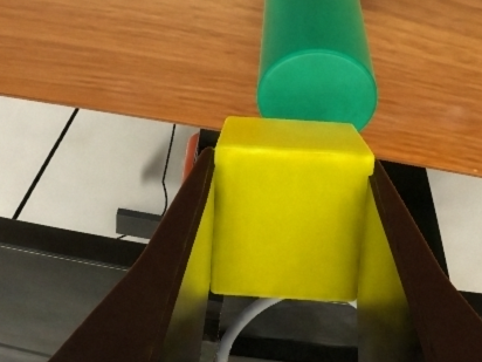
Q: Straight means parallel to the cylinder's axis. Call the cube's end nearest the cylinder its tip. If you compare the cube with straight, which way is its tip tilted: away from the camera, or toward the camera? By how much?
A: Away from the camera, 27 degrees
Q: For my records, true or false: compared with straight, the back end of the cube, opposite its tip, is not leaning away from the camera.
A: True
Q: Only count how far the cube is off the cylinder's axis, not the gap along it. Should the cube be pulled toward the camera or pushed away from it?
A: pulled
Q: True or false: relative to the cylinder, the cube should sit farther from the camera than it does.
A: False
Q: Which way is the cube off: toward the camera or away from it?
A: Away from the camera, 9.5 mm.
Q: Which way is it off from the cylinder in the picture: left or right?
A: Left
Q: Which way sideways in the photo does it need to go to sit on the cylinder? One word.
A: right
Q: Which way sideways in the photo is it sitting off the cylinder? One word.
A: left
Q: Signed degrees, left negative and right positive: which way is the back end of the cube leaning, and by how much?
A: +2°
